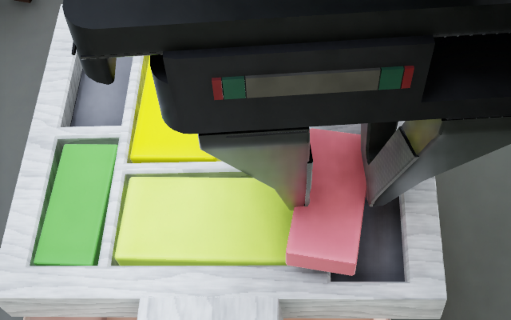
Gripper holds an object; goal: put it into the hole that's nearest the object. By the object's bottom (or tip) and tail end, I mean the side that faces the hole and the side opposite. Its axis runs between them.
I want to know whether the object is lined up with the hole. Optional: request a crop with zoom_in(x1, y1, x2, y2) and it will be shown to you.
zoom_in(180, 50, 450, 320)
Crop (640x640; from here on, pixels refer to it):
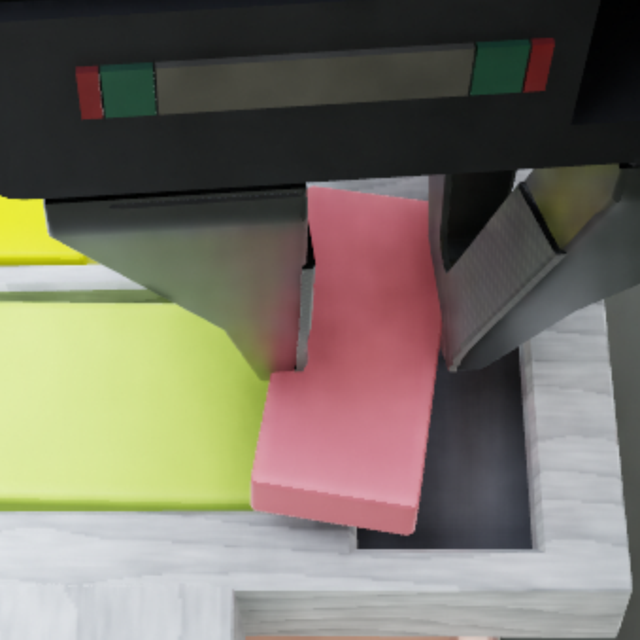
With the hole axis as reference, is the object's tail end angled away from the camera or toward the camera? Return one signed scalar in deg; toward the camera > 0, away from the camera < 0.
-4
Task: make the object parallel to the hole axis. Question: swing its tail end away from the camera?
no
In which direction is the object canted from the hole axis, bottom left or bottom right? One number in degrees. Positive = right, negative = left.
-4
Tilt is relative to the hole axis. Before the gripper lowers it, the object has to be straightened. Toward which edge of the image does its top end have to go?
Left
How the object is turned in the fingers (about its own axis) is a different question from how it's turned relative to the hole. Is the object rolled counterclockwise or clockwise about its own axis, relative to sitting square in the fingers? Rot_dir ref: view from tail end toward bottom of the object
clockwise
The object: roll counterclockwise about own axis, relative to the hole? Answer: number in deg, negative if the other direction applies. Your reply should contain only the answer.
-8
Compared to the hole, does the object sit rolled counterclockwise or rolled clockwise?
clockwise
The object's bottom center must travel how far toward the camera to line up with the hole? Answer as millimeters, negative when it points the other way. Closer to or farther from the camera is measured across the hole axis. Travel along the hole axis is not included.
-1.7
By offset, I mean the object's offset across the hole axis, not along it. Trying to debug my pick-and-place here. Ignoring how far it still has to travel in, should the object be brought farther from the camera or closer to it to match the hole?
Farther
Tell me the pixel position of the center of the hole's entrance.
(439, 375)
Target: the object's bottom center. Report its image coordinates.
(356, 367)
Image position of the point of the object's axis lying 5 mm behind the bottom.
(358, 346)
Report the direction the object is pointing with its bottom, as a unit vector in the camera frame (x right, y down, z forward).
[0.04, 0.58, 0.82]
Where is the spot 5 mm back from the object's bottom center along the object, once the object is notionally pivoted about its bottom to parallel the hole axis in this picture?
(355, 348)
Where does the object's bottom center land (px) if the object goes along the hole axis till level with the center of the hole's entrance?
(357, 387)
